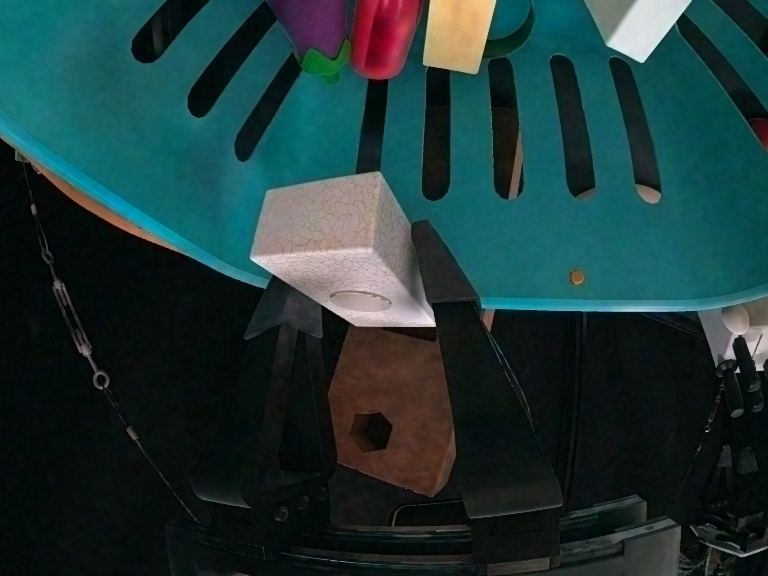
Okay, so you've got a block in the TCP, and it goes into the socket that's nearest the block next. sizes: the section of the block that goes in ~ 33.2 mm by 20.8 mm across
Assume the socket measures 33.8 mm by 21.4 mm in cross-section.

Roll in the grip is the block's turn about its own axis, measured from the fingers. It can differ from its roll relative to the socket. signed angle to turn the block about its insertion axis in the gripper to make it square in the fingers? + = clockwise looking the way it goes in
-9°
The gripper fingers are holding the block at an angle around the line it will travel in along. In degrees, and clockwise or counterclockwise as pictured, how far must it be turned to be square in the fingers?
9 degrees, counterclockwise
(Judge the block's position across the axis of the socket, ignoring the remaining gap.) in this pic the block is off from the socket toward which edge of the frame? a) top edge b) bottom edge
b
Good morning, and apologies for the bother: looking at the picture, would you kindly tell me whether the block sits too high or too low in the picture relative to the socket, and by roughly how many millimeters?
Too low, by 3.0 mm
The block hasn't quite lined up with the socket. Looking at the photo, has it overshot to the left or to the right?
It has overshot to the right.
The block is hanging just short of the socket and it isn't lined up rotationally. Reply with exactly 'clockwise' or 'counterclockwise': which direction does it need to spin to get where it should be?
clockwise
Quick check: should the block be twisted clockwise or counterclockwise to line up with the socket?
clockwise
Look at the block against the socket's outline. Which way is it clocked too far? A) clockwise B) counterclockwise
B
